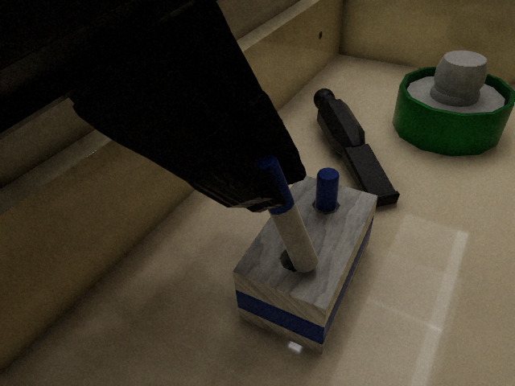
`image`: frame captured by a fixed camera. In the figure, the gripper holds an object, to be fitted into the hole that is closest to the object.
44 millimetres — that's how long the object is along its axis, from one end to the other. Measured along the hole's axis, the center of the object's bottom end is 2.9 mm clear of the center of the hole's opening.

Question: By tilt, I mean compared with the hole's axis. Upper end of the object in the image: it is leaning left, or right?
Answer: left

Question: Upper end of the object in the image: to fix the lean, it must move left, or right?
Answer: right

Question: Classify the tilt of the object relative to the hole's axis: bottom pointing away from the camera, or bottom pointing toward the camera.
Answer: toward

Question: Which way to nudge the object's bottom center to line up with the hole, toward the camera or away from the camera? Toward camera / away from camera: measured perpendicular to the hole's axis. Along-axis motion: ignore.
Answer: away

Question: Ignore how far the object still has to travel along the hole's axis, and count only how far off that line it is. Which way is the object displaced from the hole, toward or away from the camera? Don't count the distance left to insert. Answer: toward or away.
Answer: toward

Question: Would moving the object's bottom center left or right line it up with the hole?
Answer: left
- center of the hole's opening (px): (294, 258)
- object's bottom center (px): (306, 263)
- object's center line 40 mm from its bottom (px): (266, 172)
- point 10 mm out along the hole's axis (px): (294, 240)
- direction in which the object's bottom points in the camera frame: [0.36, 0.78, 0.51]
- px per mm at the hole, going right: 2.7
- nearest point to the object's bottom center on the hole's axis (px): (294, 253)
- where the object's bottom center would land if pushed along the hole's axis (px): (306, 268)
